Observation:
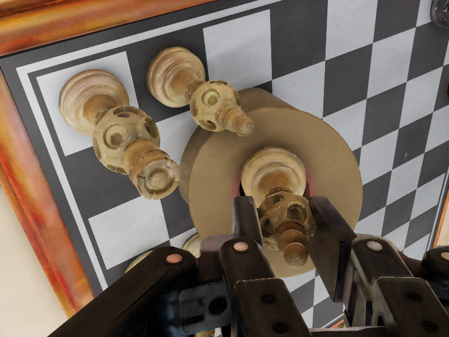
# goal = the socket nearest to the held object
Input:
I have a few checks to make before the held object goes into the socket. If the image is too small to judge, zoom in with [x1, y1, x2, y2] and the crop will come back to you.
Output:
[160, 60, 370, 270]
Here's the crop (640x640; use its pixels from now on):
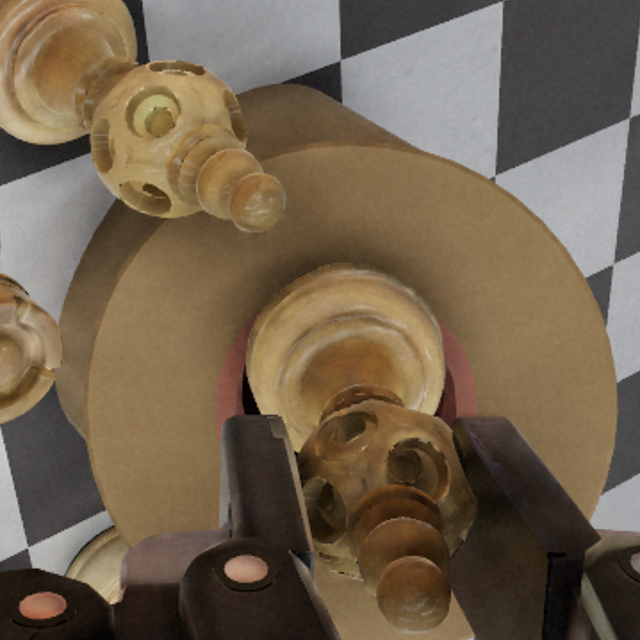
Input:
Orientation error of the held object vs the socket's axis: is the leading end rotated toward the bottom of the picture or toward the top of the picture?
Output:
Up
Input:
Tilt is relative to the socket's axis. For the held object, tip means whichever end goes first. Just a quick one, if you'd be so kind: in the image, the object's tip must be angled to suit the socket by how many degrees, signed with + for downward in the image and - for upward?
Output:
+14°
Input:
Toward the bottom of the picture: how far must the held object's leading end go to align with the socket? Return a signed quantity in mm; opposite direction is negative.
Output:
8.9
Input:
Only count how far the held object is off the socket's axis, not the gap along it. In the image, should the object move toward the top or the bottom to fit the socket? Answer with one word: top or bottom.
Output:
bottom
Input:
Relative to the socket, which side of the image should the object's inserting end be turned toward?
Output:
Right
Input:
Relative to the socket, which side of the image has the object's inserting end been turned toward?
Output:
Left
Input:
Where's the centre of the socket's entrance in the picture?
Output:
(345, 410)
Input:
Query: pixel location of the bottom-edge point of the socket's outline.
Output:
(344, 519)
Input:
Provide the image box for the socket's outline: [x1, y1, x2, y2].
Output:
[235, 299, 455, 518]
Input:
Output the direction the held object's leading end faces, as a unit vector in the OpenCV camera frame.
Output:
[-0.01, -0.35, 0.94]
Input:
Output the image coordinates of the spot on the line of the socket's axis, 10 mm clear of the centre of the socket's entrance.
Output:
(347, 422)
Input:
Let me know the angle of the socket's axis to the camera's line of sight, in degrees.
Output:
10
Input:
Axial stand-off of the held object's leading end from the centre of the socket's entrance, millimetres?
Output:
Hard to tell when looking along the axis: probably 0 to 16 mm. A look from the side would settle it.
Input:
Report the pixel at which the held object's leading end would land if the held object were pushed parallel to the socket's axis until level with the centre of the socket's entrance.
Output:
(343, 350)
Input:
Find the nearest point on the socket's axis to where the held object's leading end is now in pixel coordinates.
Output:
(346, 416)
